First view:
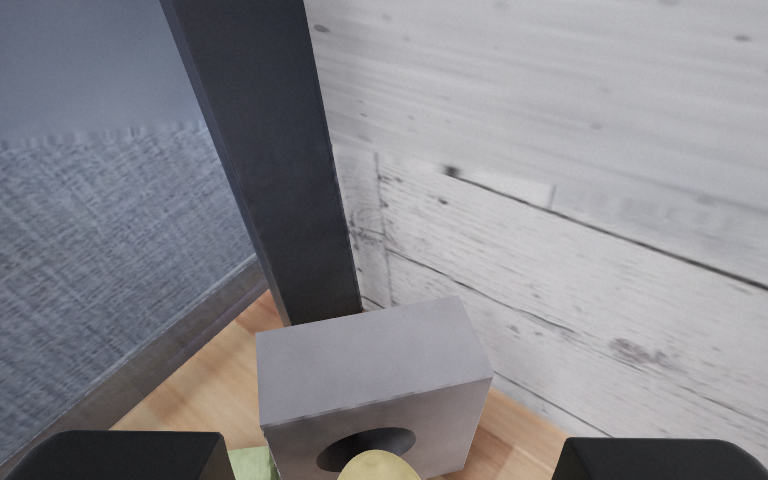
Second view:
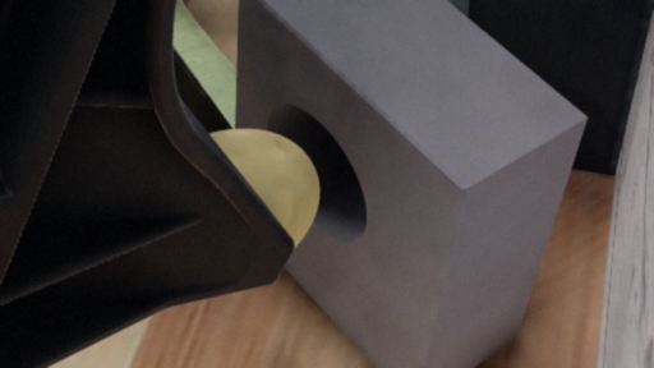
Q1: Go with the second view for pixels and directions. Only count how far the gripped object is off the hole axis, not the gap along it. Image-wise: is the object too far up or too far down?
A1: Too far up

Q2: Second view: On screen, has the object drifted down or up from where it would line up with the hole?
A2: Up

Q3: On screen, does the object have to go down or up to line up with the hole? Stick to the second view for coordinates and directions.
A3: Down

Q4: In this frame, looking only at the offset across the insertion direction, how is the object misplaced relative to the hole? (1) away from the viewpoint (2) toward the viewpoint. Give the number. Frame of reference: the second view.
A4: 2

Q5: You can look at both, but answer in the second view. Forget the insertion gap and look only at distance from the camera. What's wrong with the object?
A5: Too close to the camera.

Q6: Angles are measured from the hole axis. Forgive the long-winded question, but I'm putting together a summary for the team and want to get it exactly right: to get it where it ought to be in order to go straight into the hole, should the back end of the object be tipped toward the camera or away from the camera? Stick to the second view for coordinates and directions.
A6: Away

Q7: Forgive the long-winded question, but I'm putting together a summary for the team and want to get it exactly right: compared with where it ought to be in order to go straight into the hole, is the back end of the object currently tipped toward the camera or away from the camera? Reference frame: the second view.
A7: Toward

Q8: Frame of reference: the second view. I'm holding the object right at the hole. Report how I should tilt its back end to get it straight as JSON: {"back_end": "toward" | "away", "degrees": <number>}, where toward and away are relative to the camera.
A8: {"back_end": "away", "degrees": 3}
